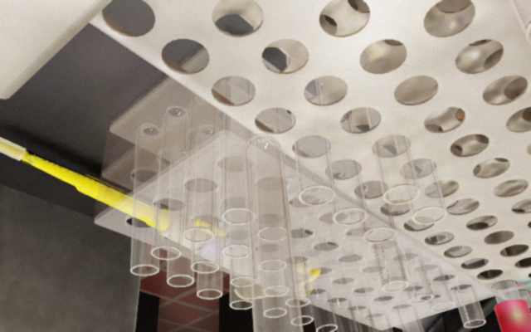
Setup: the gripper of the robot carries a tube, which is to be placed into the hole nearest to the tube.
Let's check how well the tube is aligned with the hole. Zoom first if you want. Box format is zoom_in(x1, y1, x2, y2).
zoom_in(150, 50, 360, 260)
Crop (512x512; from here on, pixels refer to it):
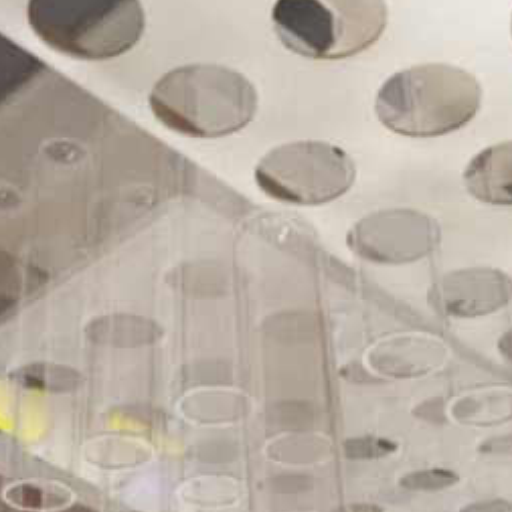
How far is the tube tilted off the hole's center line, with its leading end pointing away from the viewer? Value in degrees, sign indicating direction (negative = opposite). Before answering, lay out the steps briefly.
If it were straight, the tube would be seen about 52° from end-on
It's seen about 52° from end-on
Its tail end leans 52 - 52 = 0°
Final answer: 0
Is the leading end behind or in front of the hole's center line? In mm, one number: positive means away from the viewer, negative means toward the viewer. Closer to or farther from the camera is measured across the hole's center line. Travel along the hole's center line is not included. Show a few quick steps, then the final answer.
Leading end at (269, 215), hole at (305, 174)
Gap along the axis ≈ 8.9 mm
Pushed straight in, it lands at (267, 160)
Its miss has a component of 16.5 px toward the viewer
Scale that way ≈ 5.15 px/mm
Offset = 16.5 / 5.15 = 3.2 mm
Final answer: -3.2
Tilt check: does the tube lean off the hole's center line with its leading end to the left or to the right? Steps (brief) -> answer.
Leading end at (269, 215)
30 mm back along its center line: (289, 433)
If it were straight, that would be at (279, 433)
The difference has a component of 10.7 px to the right
At about 9.25 px/mm, that's 10.7 / 9.25 = 1.2 mm
Its tail end leans asin(1.2 / 30) = 2° that way, so its leading end points to the left
Final answer: Left
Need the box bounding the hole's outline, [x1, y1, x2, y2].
[254, 140, 355, 206]
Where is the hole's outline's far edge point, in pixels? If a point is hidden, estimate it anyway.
(306, 206)
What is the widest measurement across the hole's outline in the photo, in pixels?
101
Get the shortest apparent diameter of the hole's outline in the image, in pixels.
65
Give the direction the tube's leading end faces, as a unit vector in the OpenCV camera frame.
[-0.08, -0.81, 0.58]
